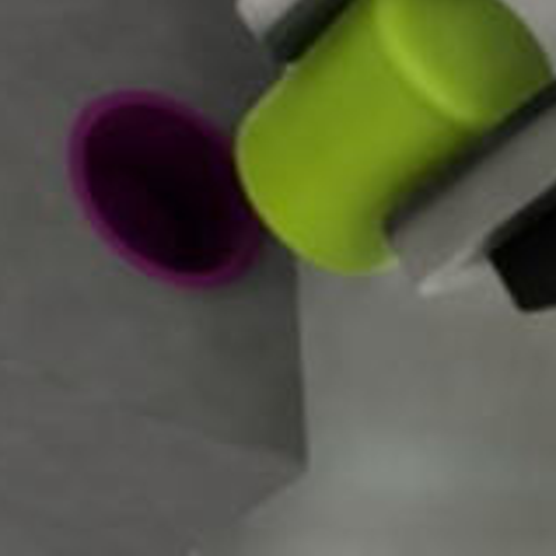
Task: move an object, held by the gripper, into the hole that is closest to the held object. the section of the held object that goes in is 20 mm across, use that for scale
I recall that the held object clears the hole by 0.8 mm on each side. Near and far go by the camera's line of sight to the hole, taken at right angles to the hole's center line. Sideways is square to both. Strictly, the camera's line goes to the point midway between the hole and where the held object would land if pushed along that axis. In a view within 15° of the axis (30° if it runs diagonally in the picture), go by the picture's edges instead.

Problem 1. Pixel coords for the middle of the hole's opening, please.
(167, 184)

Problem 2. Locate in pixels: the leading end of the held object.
(320, 186)

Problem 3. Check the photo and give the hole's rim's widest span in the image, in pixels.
196 px

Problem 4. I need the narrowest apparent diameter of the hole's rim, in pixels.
137 px

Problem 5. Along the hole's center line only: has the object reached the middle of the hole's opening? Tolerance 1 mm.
no

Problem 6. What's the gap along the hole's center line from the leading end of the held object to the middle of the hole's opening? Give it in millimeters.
19.9 mm

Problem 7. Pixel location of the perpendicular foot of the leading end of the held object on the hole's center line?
(260, 86)

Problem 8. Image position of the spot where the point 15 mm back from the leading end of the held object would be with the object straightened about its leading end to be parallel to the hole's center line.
(409, 104)

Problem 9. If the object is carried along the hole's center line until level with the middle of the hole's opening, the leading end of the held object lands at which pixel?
(218, 280)

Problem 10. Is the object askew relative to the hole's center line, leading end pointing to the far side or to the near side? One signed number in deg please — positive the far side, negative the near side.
-1.0
